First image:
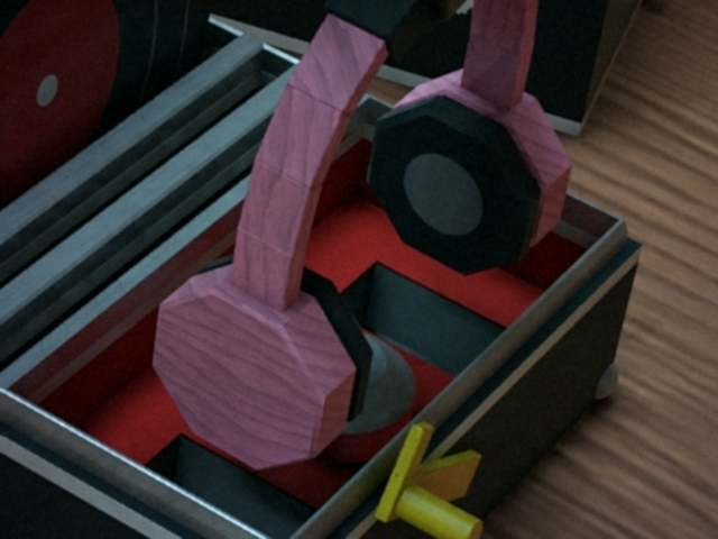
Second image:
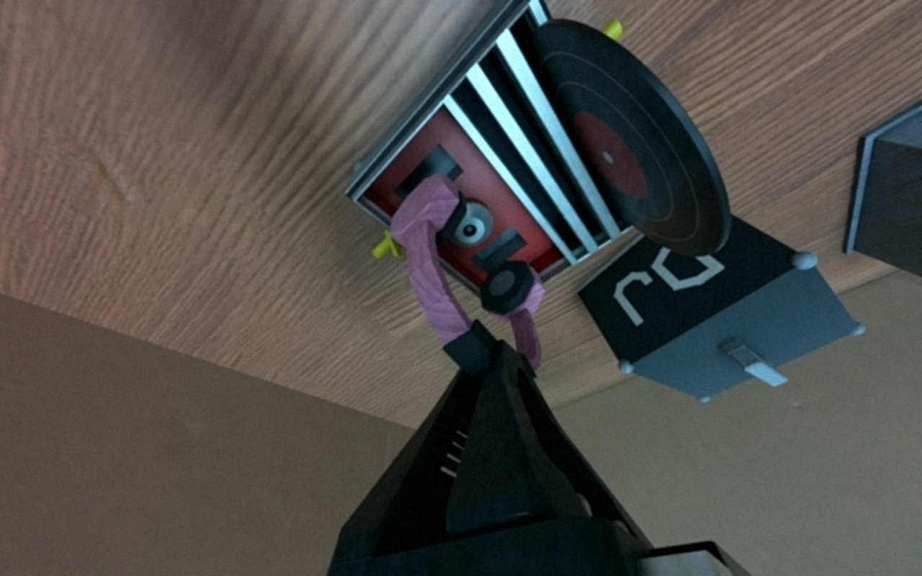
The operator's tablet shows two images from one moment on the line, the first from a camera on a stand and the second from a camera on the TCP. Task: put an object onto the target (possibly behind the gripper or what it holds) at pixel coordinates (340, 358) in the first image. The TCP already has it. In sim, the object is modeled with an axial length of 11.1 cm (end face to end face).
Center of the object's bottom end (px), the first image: [357, 330]
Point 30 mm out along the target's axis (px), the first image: [356, 260]
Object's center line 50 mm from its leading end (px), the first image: [386, 167]
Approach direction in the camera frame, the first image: [-0.13, 0.77, 0.63]
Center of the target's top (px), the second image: [469, 230]
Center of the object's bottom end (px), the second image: [471, 240]
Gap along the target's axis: 8.5 mm
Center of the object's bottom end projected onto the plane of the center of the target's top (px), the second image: [469, 234]
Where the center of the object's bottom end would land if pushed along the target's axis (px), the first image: [352, 358]
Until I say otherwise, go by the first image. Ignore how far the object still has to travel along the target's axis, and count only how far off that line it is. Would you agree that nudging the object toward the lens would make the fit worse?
No
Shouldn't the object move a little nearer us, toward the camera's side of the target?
Yes
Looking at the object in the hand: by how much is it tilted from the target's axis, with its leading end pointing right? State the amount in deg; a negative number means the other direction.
-0.4
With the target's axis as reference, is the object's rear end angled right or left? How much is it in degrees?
Right, 0.4°
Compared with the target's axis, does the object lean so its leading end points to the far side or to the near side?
Far side
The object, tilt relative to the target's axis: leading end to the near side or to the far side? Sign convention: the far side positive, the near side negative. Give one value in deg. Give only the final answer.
2.0
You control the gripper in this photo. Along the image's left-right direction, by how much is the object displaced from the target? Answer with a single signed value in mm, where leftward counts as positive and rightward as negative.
-2.8 mm
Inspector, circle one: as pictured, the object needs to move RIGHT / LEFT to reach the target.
Left
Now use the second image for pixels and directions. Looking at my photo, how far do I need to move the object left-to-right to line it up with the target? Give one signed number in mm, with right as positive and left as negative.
+0.9 mm
